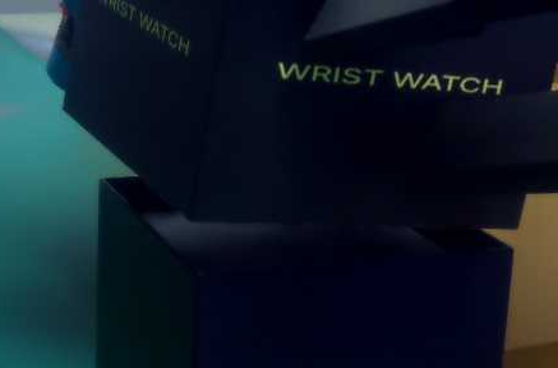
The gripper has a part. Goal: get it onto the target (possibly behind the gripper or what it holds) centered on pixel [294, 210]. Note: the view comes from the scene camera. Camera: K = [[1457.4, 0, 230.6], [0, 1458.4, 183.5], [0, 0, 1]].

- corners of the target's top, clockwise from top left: [96, 177], [369, 160], [518, 248], [195, 276]
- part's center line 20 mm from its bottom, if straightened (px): [283, 93]
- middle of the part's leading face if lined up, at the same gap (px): [297, 157]
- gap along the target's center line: 15 mm
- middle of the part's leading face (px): [279, 167]
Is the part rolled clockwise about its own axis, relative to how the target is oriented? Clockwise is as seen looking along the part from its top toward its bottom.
no
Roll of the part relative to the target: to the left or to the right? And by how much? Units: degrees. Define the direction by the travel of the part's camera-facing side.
4.3° right
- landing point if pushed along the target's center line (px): [276, 222]
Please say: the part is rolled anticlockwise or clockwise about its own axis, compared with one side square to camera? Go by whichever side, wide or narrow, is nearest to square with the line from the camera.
anticlockwise
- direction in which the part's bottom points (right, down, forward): [-0.17, 0.95, 0.27]
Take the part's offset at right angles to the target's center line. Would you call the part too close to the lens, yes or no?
Yes
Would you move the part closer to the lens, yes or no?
No
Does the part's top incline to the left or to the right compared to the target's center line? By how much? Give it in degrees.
7.4° right
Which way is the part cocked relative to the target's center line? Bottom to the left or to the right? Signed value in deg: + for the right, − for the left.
-7.4
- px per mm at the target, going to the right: 3.6
